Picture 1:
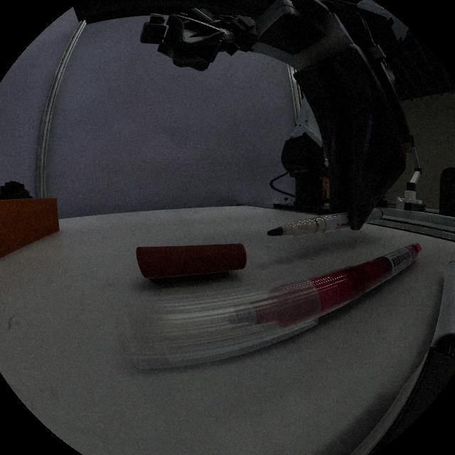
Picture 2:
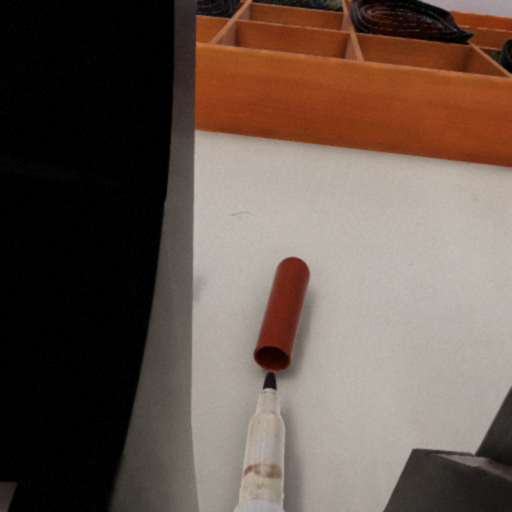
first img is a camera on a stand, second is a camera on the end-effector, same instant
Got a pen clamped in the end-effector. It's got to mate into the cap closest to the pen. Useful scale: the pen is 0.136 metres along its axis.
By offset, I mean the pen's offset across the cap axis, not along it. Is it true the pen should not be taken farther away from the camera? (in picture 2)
No
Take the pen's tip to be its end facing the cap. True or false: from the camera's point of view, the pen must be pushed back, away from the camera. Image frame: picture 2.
True
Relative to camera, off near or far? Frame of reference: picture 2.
Near
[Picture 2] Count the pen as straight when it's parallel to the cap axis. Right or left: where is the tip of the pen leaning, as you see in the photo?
left
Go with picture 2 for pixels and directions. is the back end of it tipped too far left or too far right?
right
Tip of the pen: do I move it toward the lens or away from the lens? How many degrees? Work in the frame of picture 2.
Toward the lens, 4°
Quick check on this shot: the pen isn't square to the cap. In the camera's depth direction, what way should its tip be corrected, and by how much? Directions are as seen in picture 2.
Toward the camera, 4°
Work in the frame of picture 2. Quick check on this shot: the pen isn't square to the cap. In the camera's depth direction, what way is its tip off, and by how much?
Away from the camera, 4°
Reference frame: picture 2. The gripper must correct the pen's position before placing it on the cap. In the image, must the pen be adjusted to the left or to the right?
To the left
